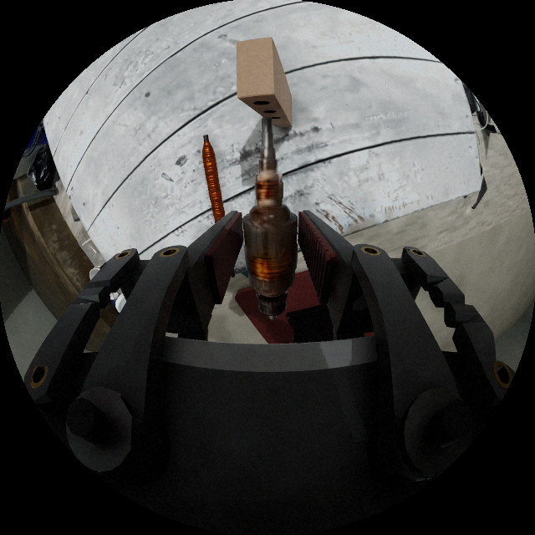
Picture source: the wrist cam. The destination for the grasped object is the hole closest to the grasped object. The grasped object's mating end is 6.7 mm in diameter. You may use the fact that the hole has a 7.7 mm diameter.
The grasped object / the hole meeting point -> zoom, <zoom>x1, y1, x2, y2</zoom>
<zoom>220, 80, 320, 180</zoom>
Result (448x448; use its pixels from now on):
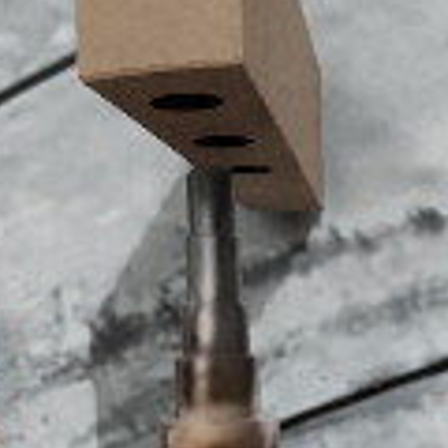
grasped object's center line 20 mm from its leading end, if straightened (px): [214, 322]
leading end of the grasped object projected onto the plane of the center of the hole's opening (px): [208, 134]
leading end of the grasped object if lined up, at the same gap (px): [223, 176]
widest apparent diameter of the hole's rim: 61 px
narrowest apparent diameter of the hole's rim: 13 px
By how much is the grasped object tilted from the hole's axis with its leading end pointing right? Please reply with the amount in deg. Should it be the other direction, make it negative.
-0.4
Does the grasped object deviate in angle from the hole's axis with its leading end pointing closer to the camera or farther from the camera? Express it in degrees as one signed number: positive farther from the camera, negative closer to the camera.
+0.6
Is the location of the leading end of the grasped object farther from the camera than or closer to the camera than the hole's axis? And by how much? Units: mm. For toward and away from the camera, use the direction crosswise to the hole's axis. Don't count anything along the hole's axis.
Hard to tell from this view: somewhere between 8.0 mm closer and 2.0 mm farther. I'd look again from closer, or from another side.
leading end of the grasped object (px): [209, 170]
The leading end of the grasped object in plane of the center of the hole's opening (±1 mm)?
no
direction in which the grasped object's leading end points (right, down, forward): [-0.03, -0.83, -0.56]
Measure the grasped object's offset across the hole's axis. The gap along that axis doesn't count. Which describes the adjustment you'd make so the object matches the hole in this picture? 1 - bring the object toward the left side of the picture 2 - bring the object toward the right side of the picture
2
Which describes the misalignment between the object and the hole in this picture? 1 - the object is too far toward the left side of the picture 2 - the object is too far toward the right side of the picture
1
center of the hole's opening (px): [223, 141]
